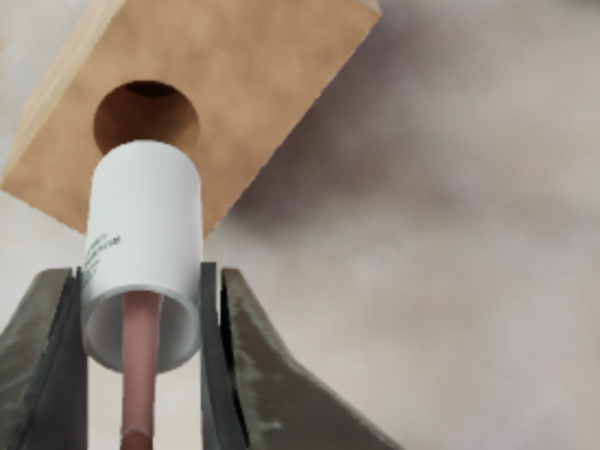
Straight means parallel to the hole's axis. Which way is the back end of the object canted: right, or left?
It's canted right.
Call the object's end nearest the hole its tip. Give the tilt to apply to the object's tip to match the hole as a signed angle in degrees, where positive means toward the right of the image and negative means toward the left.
+2°
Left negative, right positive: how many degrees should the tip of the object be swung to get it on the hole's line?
2°
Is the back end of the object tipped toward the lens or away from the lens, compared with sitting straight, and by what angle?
Away from the lens, 6°
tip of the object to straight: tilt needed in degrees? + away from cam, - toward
+6°
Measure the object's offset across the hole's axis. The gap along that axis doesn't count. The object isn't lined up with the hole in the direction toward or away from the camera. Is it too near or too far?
Too near
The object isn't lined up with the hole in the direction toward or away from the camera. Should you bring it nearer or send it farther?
Farther
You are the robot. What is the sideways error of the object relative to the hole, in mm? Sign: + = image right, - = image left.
+0.8 mm
